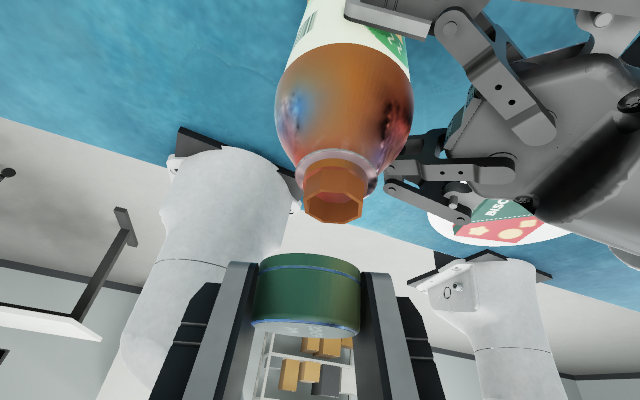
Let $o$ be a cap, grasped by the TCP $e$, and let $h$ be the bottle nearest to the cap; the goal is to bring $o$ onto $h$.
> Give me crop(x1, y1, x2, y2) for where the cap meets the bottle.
crop(130, 100, 430, 400)
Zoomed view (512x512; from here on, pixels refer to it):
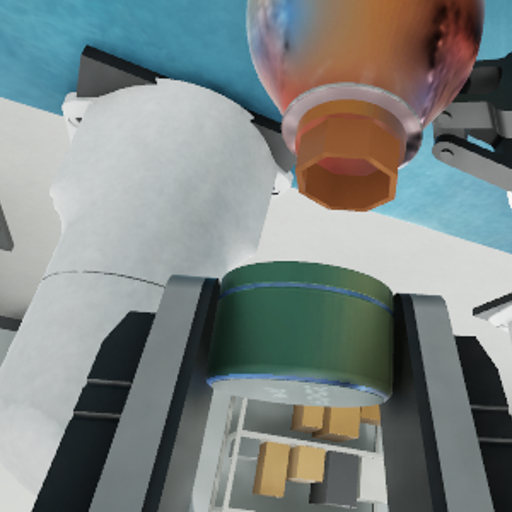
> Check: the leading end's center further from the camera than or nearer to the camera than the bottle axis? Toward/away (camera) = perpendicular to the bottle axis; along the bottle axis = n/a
Nearer
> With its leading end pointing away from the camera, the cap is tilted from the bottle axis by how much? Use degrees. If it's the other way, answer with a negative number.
-4
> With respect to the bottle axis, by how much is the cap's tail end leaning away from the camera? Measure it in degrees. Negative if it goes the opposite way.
4
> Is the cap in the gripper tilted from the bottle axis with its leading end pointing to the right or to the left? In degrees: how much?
2° left
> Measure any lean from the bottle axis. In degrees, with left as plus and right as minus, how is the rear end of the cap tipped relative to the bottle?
-2°
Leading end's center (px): [307, 292]
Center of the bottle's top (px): [345, 184]
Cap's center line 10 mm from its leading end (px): [301, 355]
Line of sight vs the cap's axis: 72°
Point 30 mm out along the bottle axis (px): [332, 320]
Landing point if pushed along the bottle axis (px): [325, 154]
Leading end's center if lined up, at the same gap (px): [333, 316]
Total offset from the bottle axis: 11.1 mm
